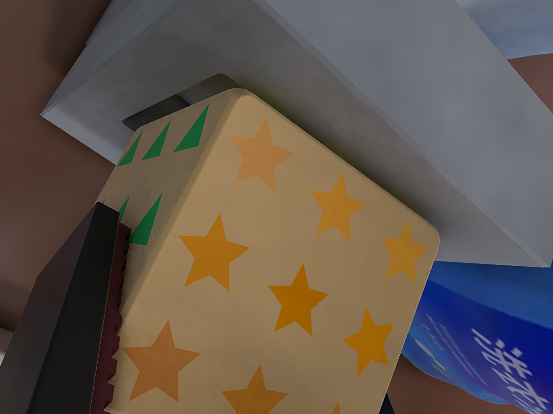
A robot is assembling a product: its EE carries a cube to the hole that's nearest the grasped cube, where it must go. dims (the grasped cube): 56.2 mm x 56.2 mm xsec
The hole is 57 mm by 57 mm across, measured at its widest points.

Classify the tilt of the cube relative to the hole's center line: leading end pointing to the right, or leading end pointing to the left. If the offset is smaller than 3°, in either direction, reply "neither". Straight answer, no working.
neither

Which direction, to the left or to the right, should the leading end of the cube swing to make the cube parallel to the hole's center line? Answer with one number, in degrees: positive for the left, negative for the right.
-1

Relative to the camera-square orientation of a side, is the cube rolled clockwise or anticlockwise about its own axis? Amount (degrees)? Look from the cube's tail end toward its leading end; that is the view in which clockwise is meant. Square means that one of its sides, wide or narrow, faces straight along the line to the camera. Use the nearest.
clockwise, 27°

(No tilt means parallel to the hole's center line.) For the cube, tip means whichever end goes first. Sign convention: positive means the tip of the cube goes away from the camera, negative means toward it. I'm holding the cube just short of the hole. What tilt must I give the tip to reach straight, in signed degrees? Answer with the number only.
4

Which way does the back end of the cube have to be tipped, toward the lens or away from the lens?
Toward the lens

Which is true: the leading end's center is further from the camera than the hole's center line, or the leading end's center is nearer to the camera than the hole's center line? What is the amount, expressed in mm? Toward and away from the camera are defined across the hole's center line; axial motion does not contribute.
nearer, 10.2 mm

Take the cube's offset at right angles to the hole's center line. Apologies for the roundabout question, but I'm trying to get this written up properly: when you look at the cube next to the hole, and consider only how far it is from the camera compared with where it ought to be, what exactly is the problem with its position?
It's too close to the camera

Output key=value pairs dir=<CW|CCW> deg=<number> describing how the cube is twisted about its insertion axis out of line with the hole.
dir=CCW deg=2

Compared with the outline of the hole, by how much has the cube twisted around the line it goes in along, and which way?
Anticlockwise, 2°.

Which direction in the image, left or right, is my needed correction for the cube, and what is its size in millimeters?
Left, 6.0 mm

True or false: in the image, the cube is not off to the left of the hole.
True

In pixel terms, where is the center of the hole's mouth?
[251, 168]

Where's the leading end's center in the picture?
[276, 173]

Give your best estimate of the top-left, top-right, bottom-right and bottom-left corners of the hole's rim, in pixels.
[119, 121], [222, 71], [408, 224], [268, 225]

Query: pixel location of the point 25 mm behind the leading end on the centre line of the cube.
[231, 270]

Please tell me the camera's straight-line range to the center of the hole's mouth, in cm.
13.9 cm

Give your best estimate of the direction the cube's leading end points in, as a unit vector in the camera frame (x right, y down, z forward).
[0.42, -0.87, 0.26]

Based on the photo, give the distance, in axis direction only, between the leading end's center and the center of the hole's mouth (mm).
2.3 mm

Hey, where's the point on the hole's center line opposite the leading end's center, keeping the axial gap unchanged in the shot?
[247, 176]

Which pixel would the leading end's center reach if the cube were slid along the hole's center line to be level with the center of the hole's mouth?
[280, 165]
